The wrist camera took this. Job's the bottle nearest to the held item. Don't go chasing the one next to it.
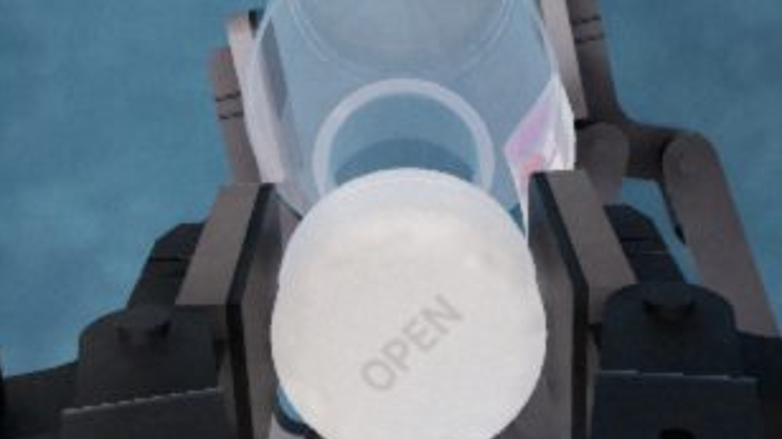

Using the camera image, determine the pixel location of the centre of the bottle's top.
[404, 167]

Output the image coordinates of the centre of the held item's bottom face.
[407, 290]

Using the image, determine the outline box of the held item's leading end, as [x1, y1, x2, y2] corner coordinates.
[279, 167, 535, 407]

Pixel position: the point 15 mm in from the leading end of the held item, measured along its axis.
[408, 337]

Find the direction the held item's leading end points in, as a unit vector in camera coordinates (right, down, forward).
[-0.02, -0.28, 0.96]

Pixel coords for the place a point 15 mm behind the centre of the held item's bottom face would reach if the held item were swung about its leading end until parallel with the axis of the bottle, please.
[409, 350]

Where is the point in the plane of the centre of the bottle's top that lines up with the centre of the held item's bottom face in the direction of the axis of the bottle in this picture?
[403, 152]

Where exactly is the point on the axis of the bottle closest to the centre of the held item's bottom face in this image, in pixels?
[408, 309]

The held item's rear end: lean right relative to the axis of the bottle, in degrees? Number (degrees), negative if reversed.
-0.1

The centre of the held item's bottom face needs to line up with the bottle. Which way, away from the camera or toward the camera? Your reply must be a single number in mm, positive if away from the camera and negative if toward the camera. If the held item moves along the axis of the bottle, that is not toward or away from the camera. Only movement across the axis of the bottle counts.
3

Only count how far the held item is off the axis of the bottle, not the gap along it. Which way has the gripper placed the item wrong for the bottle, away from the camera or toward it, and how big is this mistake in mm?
Toward the camera, 3 mm.

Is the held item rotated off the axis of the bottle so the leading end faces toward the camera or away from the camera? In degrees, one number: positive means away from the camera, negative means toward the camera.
6.6
